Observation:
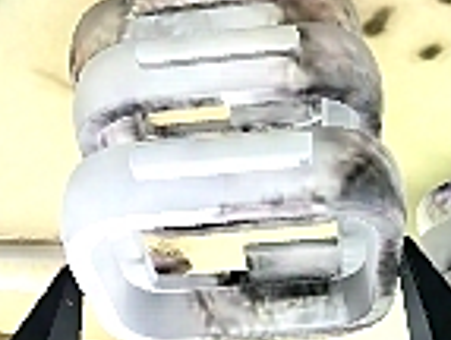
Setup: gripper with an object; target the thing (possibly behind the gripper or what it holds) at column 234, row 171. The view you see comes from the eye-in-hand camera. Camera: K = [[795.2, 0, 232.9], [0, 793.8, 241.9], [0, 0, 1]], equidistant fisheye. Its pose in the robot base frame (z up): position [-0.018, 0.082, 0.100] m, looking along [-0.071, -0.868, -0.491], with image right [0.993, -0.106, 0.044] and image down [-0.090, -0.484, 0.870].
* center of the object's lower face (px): (237, 221)
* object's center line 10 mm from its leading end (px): (239, 276)
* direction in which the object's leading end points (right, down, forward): [-0.03, -0.84, 0.54]
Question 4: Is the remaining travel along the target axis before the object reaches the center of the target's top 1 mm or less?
no
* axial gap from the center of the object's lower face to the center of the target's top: 10.2 mm
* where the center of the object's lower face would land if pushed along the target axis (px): (234, 167)
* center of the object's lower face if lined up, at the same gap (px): (237, 224)
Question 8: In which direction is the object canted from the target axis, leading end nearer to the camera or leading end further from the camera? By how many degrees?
further, 3.3 degrees
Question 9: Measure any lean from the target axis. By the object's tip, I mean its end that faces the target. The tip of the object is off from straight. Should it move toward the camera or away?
toward
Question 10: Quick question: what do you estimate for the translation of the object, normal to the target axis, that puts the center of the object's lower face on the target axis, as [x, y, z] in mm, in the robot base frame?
[-0.1, -0.9, 0.0]
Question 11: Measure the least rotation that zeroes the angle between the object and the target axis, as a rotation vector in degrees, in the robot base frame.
[3, 1, 0]
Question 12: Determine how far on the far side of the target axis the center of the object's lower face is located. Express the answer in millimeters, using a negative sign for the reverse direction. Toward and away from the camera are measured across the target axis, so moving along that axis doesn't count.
-0.9
